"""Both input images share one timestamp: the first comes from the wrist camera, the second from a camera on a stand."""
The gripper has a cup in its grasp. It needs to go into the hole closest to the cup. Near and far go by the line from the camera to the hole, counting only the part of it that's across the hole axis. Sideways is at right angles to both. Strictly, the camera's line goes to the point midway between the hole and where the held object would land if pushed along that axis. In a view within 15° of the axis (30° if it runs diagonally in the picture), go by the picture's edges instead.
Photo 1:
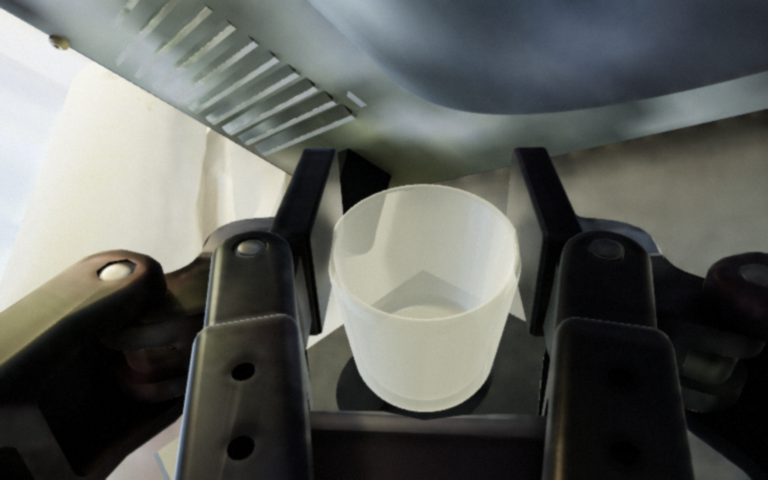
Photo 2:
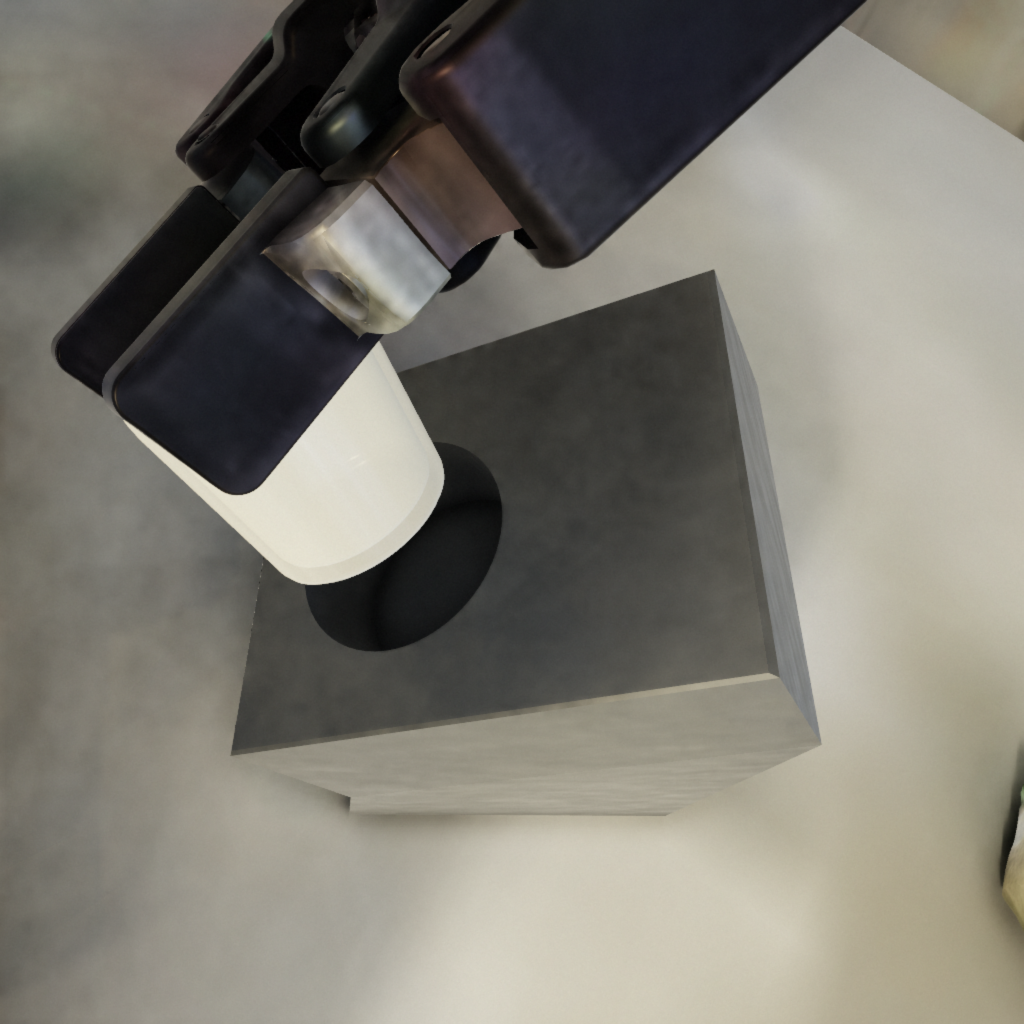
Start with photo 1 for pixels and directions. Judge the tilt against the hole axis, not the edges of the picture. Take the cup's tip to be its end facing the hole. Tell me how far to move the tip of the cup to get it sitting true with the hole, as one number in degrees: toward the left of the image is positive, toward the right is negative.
-10°

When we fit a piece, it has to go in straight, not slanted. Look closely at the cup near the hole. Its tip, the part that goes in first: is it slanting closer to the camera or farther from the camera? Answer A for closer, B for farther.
B
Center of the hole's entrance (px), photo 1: (413,374)
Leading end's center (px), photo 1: (423,353)
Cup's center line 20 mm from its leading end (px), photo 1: (423,303)
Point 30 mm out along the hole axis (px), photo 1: (380,280)
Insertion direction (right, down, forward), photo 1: [0.28, 0.83, 0.49]
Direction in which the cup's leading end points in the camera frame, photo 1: [0.05, 0.71, 0.71]
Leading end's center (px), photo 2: (365,519)
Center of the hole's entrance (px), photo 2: (399,540)
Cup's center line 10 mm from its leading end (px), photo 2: (334,477)
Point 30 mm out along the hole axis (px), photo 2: (292,455)
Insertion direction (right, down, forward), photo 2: [0.43, 0.46, 0.78]
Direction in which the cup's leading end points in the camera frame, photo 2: [0.44, 0.71, 0.55]
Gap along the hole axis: 6 mm
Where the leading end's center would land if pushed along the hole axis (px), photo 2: (383,533)
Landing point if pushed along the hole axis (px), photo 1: (428,370)
